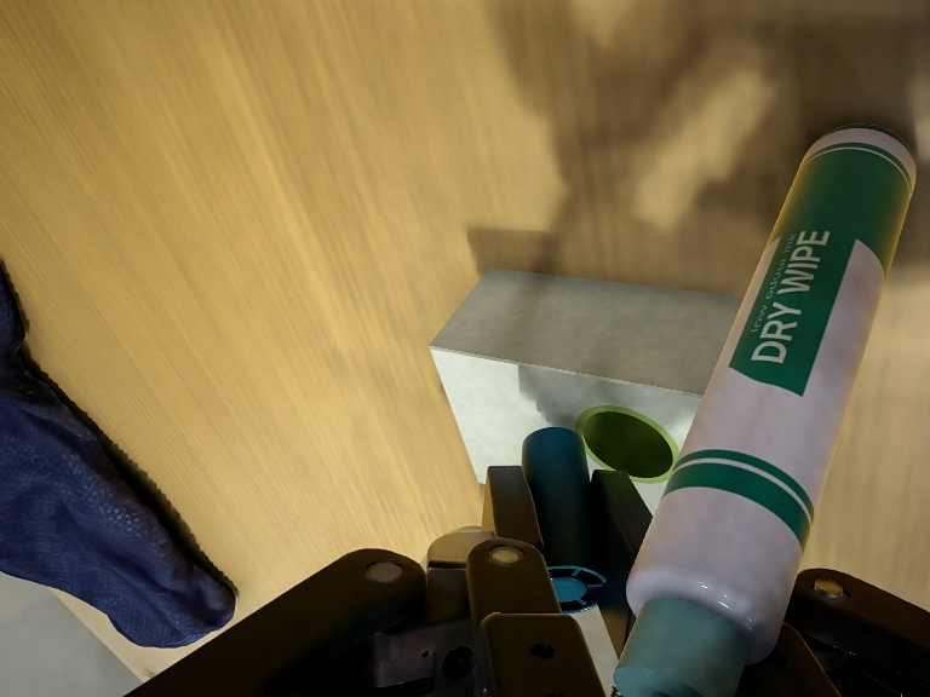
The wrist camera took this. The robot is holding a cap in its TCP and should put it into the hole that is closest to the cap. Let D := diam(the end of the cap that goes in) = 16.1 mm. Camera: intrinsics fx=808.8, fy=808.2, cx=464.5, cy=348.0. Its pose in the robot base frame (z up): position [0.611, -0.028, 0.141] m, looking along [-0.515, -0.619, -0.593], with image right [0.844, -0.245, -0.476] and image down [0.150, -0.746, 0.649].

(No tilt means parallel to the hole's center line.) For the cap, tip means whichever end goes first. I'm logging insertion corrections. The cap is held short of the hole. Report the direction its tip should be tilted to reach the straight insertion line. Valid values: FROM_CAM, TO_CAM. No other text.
TO_CAM
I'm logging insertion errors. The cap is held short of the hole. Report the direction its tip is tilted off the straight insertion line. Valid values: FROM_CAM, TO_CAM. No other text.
FROM_CAM
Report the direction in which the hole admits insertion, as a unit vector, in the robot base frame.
[0.00, 0.00, -1.00]
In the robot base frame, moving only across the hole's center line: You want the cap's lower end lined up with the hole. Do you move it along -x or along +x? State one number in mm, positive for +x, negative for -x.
+14
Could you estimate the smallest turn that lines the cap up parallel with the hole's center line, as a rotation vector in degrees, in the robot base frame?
[-4, -27, 0]
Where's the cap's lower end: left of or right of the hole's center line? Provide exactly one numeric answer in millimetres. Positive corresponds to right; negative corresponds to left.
-14
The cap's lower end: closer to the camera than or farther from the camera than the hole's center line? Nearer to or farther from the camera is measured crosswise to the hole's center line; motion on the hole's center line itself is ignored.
farther
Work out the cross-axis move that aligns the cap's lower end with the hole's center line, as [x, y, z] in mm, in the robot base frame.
[13.9, -3.6, 0.0]
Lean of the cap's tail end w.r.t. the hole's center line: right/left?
right
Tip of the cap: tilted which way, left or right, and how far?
26° to the left
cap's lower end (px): [553, 445]
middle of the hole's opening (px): [626, 445]
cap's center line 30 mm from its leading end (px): [560, 566]
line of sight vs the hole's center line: 54 deg
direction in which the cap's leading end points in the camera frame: [0.03, -0.70, 0.72]
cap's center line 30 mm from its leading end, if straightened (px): [491, 554]
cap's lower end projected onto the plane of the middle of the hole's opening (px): [566, 421]
